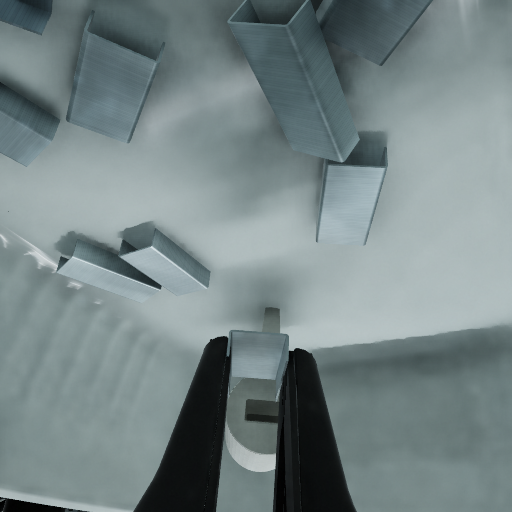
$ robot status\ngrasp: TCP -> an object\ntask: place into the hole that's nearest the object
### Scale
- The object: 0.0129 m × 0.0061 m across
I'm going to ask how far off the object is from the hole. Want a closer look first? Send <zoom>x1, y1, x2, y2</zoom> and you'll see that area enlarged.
<zoom>200, 340, 340, 480</zoom>
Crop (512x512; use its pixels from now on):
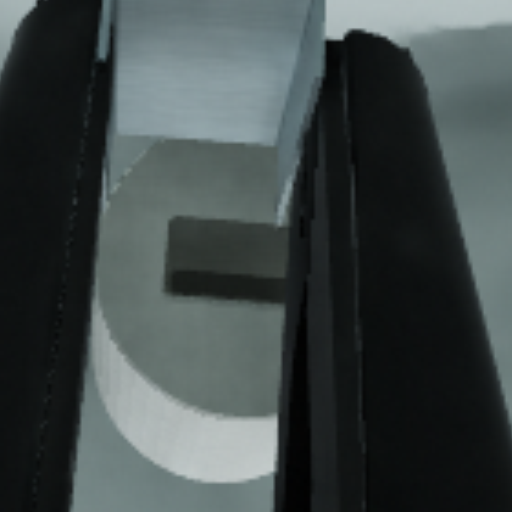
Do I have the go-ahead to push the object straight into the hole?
Not yet. Move the object 5.9 mm right and 1.5 mm up in the image. Then guide it straight in.
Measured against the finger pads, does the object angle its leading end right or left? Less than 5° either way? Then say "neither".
neither
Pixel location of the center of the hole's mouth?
x=244, y=260
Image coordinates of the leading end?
x=193, y=174
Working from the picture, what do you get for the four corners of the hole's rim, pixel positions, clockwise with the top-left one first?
x=168, y=215, x=324, y=228, x=321, y=307, x=162, y=294
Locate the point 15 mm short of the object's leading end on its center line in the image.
x=202, y=102
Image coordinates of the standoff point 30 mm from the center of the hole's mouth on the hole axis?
x=276, y=150
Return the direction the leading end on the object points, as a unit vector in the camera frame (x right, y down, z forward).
[-0.05, 0.53, 0.84]
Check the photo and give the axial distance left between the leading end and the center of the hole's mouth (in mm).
28.9
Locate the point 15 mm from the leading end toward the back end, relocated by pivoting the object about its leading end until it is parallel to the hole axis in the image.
x=205, y=103
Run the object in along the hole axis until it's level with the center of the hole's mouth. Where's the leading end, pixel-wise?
x=175, y=277
